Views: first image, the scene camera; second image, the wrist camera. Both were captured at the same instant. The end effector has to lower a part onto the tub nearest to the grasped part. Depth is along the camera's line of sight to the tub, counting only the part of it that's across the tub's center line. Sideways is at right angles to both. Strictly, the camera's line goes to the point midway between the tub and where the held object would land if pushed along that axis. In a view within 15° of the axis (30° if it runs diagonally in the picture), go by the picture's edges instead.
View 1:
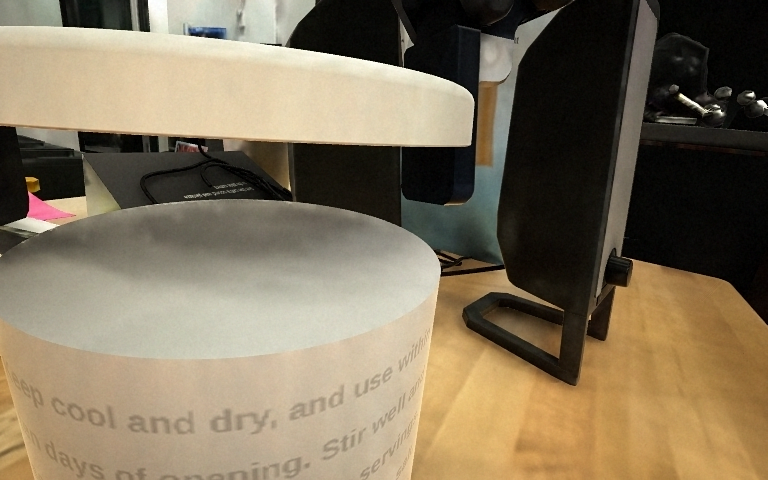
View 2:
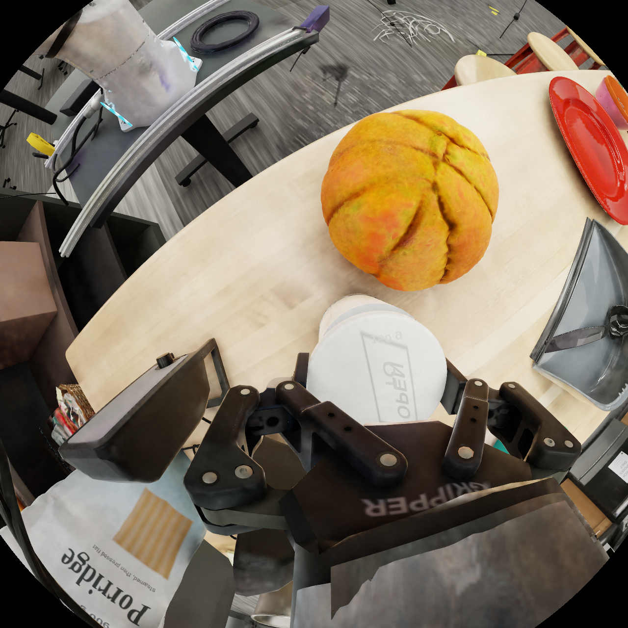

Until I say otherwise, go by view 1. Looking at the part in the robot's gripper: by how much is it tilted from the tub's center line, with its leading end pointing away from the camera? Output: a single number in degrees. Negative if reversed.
-2

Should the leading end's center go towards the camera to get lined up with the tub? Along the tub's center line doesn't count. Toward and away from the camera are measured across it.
Yes

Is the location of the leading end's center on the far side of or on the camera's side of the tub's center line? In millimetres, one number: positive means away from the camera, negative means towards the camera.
4.9

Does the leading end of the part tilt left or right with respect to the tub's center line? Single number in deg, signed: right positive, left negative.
1

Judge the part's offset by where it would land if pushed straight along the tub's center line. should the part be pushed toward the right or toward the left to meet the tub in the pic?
toward the left

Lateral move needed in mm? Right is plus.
-1.4 mm

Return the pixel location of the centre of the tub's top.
(253, 242)

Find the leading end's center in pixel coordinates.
(260, 132)

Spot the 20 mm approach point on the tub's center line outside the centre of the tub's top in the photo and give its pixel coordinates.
(252, 137)

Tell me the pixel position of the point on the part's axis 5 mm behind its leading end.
(259, 105)

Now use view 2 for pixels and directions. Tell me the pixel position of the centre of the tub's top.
(375, 361)

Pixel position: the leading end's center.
(376, 380)

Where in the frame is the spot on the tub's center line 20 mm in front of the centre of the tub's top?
(381, 372)

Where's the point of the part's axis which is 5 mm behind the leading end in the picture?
(378, 384)

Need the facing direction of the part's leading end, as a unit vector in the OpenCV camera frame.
[0.03, -0.17, 0.98]

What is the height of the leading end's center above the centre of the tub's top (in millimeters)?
20.5

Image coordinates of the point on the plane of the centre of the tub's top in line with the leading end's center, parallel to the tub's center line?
(371, 368)

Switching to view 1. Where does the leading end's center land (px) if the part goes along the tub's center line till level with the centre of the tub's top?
(260, 234)

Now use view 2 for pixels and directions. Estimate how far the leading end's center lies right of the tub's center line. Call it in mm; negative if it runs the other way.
-4.2
